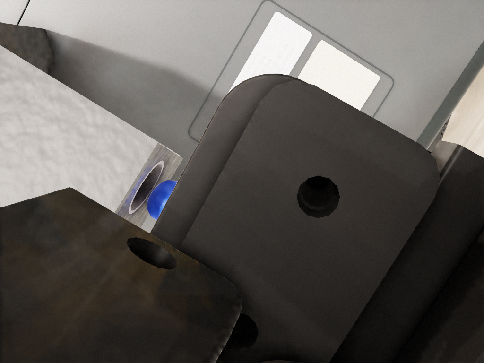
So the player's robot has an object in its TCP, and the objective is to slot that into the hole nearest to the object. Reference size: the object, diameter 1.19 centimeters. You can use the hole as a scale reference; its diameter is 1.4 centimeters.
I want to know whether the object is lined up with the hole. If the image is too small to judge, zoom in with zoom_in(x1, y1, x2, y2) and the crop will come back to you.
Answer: zoom_in(90, 150, 190, 250)
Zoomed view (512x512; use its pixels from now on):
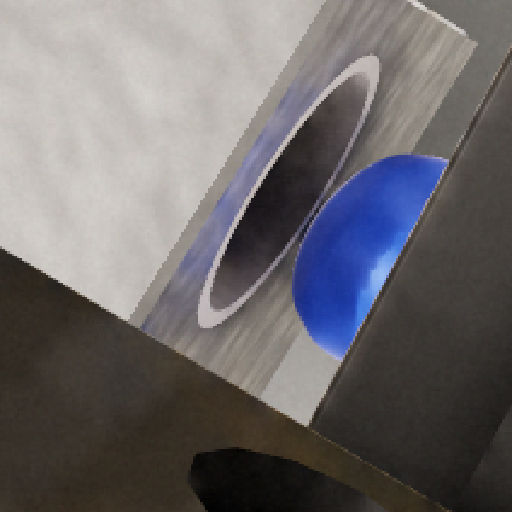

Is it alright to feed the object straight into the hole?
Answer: No. Tilt the object's tail end 4° up in the image and 20° farther from the camera, pivoting on its leading end. Move the object 7.3 mm closer to the camera. Then slide it straight in.

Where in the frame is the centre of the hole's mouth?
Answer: (290, 191)

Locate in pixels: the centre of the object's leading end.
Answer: (358, 232)

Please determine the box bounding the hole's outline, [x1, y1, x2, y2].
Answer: [209, 72, 368, 311]

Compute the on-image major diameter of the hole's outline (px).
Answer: 282 px

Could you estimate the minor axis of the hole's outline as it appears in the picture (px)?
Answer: 57 px

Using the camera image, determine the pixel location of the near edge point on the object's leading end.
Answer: (311, 200)

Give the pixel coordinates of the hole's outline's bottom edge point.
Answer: (214, 311)

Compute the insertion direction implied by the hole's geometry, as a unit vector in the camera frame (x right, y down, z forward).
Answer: [-0.85, -0.52, 0.06]

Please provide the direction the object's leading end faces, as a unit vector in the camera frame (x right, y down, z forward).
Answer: [-0.76, -0.51, 0.41]

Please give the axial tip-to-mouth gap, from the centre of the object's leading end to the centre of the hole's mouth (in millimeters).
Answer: 2.7 mm

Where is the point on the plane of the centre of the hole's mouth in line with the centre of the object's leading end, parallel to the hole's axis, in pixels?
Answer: (314, 206)
